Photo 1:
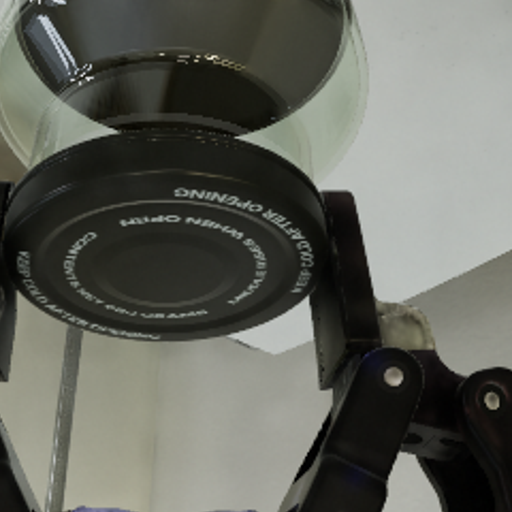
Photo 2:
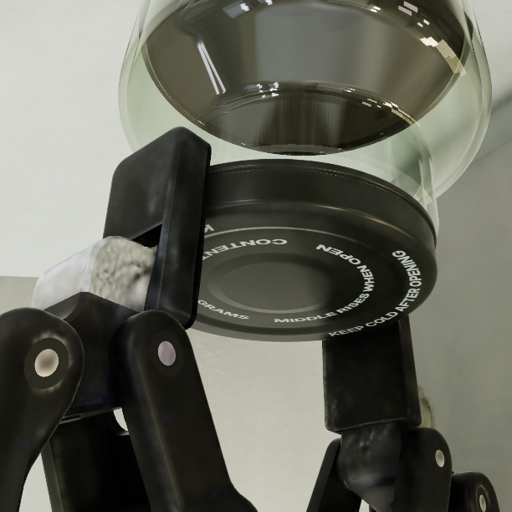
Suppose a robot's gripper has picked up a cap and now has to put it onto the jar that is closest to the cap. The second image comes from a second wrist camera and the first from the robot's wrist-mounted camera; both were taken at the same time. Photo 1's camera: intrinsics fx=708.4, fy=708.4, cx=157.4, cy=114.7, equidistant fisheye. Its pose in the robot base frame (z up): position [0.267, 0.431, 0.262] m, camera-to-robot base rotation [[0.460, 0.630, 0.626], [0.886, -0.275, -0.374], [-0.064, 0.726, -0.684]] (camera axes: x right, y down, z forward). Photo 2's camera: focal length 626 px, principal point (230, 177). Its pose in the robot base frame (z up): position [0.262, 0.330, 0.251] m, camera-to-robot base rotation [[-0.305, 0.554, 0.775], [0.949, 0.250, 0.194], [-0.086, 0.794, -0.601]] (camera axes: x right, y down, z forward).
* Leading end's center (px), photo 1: (165, 235)
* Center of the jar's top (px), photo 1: (168, 213)
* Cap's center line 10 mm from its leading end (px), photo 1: (165, 276)
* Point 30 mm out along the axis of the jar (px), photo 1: (159, 346)
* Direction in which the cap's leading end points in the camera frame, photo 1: [0.01, -0.73, 0.68]
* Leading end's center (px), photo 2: (276, 247)
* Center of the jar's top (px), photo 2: (295, 233)
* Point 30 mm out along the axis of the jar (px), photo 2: (291, 366)
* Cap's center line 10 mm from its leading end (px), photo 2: (276, 289)
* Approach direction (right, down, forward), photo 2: [0.09, -0.79, 0.60]
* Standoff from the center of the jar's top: 2 mm
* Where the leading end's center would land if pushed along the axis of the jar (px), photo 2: (277, 239)
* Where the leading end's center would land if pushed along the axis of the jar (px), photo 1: (165, 226)
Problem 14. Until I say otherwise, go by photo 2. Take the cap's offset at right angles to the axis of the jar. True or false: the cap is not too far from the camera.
False
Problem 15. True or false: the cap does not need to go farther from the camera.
True
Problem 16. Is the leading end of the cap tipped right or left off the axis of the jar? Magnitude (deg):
Left, 2°
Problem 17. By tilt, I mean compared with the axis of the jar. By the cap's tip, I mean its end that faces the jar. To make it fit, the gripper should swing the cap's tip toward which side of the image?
Right
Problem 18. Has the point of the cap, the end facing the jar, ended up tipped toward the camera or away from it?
Toward the camera
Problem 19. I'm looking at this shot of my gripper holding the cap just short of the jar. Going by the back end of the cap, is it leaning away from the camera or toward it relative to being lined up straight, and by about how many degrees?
Away from the camera, 3°
